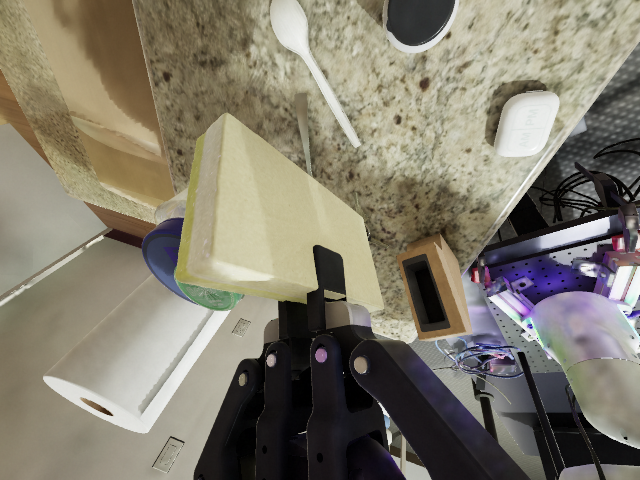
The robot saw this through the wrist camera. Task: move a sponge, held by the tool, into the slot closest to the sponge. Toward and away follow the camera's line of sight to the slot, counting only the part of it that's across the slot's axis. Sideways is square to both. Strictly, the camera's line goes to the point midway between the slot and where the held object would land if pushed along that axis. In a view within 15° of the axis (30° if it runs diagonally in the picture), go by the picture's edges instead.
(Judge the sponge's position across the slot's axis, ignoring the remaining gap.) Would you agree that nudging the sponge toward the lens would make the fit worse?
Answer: Yes
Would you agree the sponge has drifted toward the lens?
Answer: Yes
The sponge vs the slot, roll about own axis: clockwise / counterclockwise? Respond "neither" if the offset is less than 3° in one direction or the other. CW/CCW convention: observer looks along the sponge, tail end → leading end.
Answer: neither
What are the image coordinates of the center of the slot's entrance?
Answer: (423, 291)
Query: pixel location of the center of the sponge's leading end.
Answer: (359, 264)
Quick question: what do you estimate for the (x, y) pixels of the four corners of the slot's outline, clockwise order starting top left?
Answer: (404, 266), (425, 259), (445, 320), (421, 325)
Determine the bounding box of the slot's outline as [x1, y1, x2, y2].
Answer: [404, 259, 445, 325]
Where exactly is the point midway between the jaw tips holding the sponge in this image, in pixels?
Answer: (310, 258)
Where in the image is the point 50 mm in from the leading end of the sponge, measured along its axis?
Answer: (314, 241)
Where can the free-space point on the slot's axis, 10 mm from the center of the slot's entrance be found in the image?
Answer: (421, 290)
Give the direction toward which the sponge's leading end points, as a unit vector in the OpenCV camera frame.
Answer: [0.60, 0.32, 0.73]
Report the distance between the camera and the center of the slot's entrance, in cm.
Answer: 32.9 cm
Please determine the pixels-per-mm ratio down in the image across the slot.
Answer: 0.9
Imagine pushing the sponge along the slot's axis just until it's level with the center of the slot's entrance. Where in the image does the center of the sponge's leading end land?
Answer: (427, 297)
